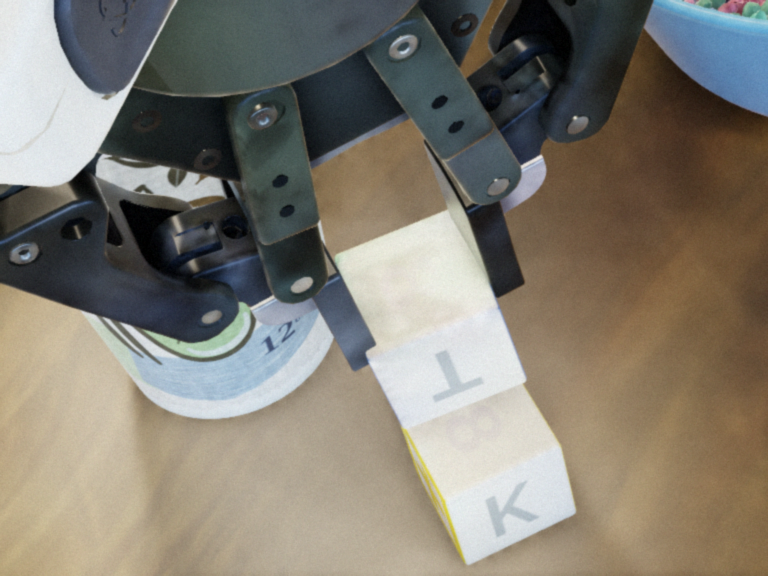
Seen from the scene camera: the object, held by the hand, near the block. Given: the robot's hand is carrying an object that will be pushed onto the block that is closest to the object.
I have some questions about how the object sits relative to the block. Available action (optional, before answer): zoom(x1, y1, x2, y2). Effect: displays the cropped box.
zoom(220, 196, 600, 576)
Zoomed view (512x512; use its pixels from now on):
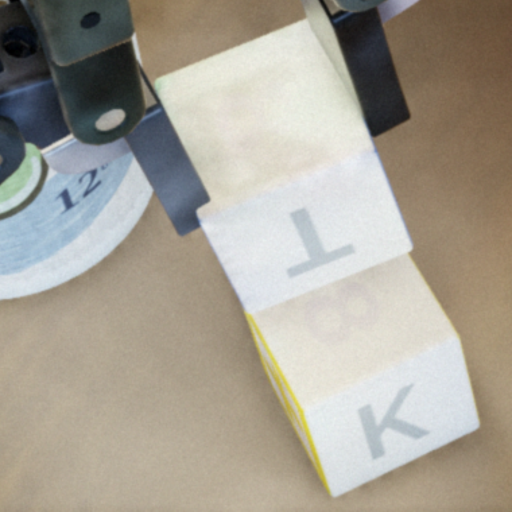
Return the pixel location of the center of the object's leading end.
[306, 214]
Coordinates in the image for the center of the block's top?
[345, 311]
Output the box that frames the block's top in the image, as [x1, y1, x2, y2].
[234, 215, 462, 413]
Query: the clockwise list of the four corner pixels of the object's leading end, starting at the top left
[200, 178], [362, 114], [417, 251], [248, 318]
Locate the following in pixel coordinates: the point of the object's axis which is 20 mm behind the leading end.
[277, 152]
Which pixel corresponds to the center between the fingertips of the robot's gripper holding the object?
[269, 132]
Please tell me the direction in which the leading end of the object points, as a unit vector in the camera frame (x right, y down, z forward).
[0.26, 0.53, 0.81]
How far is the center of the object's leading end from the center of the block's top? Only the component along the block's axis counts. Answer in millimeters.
15.0 mm
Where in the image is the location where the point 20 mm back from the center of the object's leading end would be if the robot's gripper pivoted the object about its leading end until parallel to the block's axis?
[283, 140]
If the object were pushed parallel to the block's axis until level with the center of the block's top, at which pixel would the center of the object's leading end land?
[322, 266]
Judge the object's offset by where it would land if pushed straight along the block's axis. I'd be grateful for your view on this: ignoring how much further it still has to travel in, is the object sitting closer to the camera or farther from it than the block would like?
farther
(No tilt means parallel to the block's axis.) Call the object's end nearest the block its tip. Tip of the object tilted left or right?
Right
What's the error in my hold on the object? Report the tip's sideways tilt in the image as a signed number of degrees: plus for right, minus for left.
4°
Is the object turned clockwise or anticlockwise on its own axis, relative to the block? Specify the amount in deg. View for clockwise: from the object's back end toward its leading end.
8 degrees clockwise
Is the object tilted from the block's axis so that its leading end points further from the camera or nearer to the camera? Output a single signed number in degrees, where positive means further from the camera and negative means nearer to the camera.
6
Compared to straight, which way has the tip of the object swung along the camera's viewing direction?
Away from the camera
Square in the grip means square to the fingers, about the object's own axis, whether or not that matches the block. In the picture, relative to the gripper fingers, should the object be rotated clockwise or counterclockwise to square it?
It should be rotated counterclockwise.
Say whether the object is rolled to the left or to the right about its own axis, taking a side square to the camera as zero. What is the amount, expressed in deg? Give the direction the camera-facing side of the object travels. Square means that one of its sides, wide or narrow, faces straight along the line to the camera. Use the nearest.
4 degrees left
